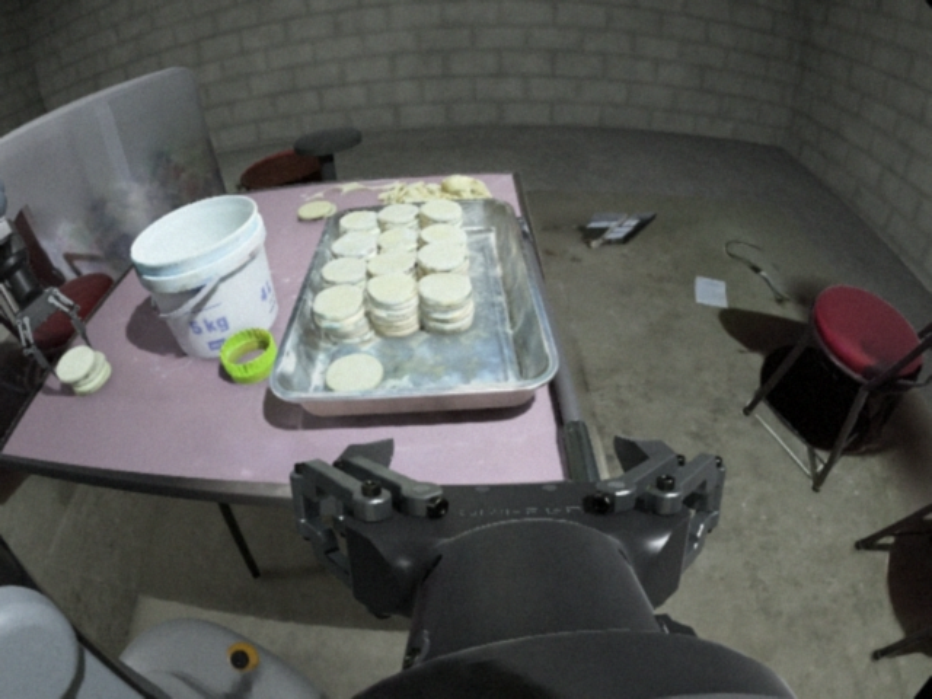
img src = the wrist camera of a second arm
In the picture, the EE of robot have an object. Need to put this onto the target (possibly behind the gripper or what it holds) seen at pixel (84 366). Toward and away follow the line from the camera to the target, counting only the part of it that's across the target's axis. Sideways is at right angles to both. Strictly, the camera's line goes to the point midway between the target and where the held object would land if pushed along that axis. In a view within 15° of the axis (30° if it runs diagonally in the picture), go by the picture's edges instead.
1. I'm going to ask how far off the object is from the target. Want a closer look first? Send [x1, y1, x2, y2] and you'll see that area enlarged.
[0, 310, 150, 460]
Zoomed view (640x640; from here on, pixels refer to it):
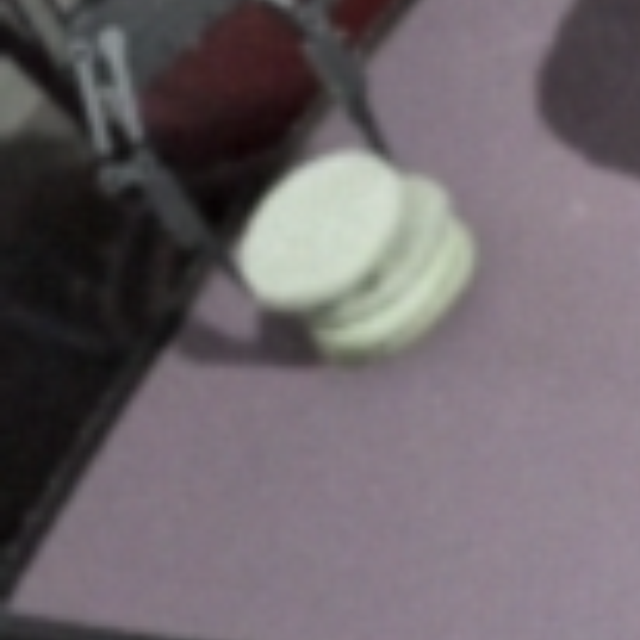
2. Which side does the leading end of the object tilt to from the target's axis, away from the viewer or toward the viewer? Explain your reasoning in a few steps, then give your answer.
If it were straight, the object would be seen about 62° from end-on
It's seen about 54° from end-on
Its top leans 62 - 54 = 8° toward the viewer, so its leading end points away from the viewer
Answer: Away
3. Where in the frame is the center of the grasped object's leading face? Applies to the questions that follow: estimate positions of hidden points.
[327, 237]
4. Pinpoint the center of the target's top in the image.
[361, 238]
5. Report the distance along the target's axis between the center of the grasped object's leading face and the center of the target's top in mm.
Can't tell exactly from this far: about 0 to 37 mm. A closer look would help.
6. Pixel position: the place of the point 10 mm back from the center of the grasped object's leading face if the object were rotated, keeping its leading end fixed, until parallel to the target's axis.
[314, 217]
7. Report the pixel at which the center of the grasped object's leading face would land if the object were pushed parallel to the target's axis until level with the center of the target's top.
[337, 254]
